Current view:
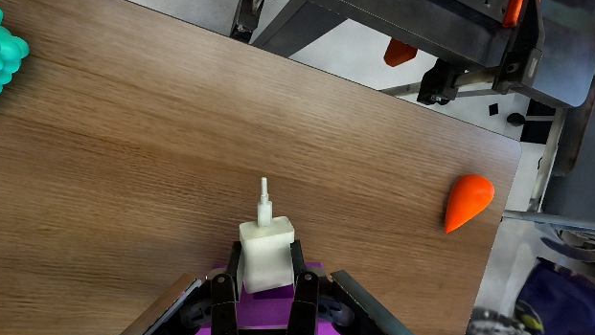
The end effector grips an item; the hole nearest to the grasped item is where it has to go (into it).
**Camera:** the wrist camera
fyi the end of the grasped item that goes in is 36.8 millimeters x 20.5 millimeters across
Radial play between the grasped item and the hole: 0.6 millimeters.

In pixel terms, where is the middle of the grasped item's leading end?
[267, 287]

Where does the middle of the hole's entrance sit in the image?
[276, 289]

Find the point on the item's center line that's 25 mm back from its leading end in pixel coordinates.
[266, 262]

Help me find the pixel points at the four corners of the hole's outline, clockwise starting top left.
[252, 282], [298, 280], [302, 297], [252, 299]

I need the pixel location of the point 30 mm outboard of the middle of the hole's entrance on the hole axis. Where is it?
[275, 254]

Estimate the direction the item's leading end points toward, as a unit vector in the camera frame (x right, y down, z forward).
[0.02, 0.93, 0.36]

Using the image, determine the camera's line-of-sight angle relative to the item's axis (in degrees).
43

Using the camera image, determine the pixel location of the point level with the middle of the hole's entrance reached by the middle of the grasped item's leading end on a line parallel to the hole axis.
[267, 291]

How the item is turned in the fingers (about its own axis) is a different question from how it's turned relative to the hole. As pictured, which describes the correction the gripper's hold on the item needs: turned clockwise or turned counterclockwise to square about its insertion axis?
It needs to be turned clockwise.

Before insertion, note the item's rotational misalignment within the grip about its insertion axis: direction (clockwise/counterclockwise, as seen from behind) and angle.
Counterclockwise, 15°

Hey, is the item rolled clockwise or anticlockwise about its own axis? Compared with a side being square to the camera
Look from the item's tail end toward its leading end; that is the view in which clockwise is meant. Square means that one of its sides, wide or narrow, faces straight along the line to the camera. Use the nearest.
Anticlockwise

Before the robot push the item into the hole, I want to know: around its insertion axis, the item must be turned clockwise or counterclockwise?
Clockwise

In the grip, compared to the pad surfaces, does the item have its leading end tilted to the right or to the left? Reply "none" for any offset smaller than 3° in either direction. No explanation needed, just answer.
none

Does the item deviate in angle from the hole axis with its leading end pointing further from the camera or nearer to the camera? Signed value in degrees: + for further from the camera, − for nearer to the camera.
13

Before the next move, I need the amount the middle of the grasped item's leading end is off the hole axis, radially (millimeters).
7.1
